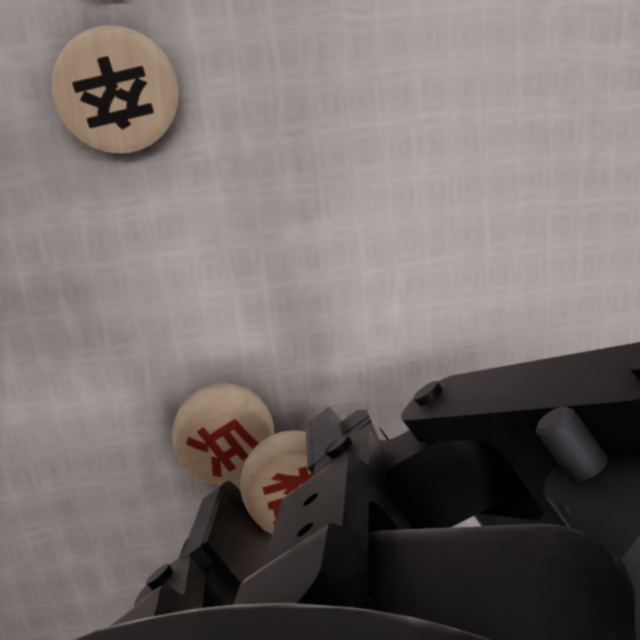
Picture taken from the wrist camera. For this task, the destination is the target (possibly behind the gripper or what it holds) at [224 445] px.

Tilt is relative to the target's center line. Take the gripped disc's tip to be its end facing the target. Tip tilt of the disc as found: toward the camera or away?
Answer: As found, the tip is tilted 4° away from the camera.
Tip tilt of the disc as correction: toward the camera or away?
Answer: As correction, the tip should be tilted 4° toward the camera.
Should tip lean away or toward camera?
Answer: toward
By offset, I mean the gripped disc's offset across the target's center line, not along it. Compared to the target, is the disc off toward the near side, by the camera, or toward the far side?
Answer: Toward the far side, 9 mm.
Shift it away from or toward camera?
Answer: Toward
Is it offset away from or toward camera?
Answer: Away
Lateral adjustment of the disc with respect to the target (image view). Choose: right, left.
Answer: Left
